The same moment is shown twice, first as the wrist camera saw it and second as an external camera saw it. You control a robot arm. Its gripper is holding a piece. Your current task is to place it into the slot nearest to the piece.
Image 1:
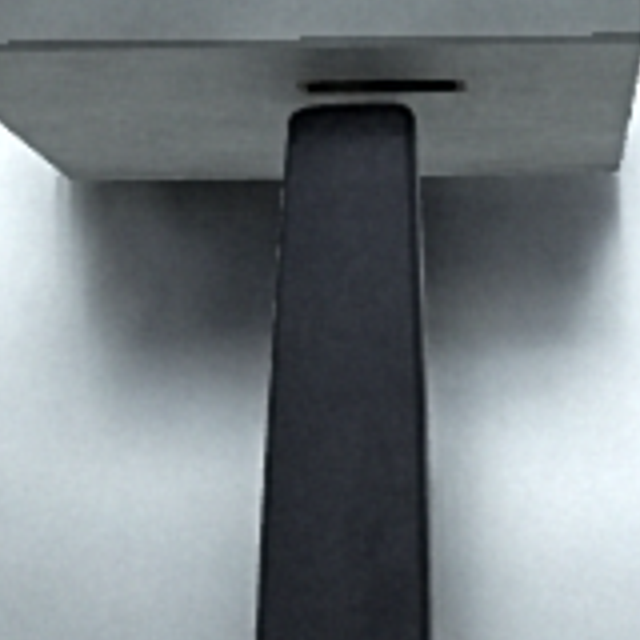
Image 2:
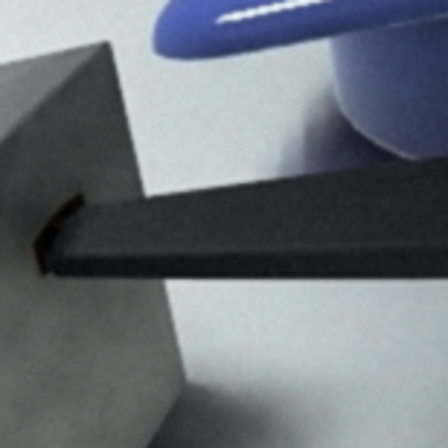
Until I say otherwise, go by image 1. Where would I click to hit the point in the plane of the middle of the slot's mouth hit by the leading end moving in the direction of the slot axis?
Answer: [352, 86]
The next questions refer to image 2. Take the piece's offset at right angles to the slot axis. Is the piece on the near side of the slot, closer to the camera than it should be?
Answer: Yes
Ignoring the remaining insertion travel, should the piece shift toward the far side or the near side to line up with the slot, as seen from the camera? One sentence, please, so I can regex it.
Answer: It should shift toward the far side.
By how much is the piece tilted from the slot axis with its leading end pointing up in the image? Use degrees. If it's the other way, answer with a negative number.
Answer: -4
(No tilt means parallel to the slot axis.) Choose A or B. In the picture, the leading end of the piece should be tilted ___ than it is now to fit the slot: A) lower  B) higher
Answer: B
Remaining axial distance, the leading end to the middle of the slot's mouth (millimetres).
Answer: 1.4 mm
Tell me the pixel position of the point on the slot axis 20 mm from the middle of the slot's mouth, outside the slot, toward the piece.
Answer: [231, 230]
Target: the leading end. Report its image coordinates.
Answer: [61, 240]
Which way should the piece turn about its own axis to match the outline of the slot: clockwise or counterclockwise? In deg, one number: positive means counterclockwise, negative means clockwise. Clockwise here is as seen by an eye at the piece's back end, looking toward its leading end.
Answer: -5
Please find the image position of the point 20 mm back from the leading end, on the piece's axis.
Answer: [233, 227]
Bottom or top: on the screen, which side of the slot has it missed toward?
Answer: bottom
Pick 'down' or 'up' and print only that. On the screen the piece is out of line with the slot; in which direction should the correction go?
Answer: up
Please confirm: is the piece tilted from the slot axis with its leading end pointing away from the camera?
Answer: Yes
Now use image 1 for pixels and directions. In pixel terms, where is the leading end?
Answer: [352, 103]
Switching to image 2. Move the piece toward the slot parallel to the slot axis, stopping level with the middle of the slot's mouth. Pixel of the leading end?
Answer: [51, 240]
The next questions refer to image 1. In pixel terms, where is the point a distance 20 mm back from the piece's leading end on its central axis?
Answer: [347, 367]
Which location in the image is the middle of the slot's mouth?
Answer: [381, 86]
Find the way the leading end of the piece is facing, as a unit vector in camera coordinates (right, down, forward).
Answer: [-0.02, -0.94, 0.35]
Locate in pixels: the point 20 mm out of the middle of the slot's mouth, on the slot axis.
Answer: [379, 350]
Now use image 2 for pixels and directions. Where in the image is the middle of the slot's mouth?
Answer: [61, 232]
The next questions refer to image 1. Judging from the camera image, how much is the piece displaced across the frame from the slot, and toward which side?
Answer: 2.2 mm toward the left
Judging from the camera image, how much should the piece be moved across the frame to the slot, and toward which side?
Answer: 2.2 mm toward the right
